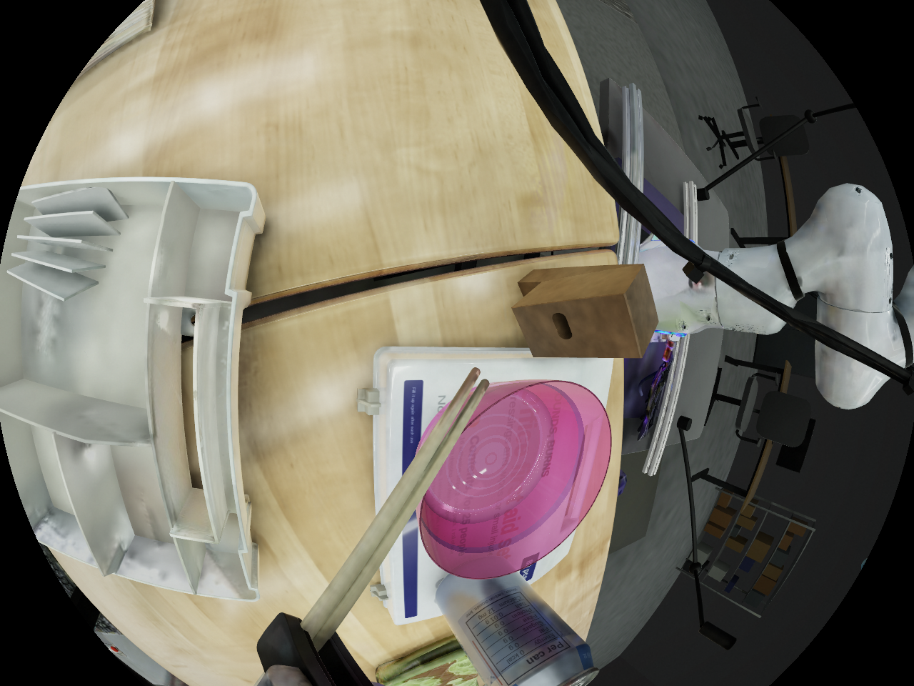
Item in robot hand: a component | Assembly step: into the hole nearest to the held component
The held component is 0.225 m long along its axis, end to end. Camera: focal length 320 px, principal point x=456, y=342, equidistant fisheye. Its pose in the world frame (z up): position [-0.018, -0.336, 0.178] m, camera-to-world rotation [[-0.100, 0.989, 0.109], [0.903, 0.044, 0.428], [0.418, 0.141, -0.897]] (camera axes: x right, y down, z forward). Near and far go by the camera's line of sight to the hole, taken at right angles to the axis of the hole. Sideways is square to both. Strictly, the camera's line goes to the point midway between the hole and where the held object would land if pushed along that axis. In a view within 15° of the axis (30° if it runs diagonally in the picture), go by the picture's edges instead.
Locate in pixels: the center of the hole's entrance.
x=562, y=326
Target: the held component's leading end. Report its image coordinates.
x=482, y=375
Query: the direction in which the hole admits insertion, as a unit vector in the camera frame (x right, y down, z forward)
[0.67, -0.54, 0.51]
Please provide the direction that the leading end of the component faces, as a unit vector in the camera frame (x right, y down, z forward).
[0.49, -0.69, 0.54]
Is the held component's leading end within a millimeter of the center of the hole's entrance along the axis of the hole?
No
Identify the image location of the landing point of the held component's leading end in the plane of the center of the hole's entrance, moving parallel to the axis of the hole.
x=547, y=311
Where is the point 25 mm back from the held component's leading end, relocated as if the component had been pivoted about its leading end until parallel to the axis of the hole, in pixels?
x=438, y=415
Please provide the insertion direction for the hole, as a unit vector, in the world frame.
[-0.55, 0.80, -0.25]
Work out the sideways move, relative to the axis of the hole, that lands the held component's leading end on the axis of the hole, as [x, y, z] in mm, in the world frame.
[6.4, 6.0, 5.1]
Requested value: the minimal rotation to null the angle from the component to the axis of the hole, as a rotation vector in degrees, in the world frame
[8, 2, -11]
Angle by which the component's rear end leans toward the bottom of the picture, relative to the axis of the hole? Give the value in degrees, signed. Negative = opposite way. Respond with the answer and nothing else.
14
